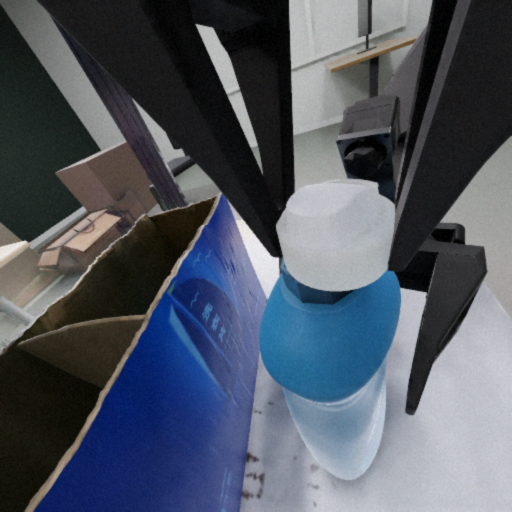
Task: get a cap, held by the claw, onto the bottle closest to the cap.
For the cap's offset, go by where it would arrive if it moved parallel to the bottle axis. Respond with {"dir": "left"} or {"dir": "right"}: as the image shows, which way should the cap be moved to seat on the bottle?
{"dir": "left"}
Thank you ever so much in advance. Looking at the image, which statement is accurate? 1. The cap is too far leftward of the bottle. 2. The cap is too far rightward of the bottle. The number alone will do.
2
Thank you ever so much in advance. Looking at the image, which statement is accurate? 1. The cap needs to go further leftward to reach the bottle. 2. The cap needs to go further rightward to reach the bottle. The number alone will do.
1
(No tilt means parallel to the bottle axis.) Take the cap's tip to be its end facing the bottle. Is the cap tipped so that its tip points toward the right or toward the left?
Its tip points toward the left.
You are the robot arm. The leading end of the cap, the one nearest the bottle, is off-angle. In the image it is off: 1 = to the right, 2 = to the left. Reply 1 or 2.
2
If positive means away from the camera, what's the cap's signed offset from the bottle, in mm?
-4 mm
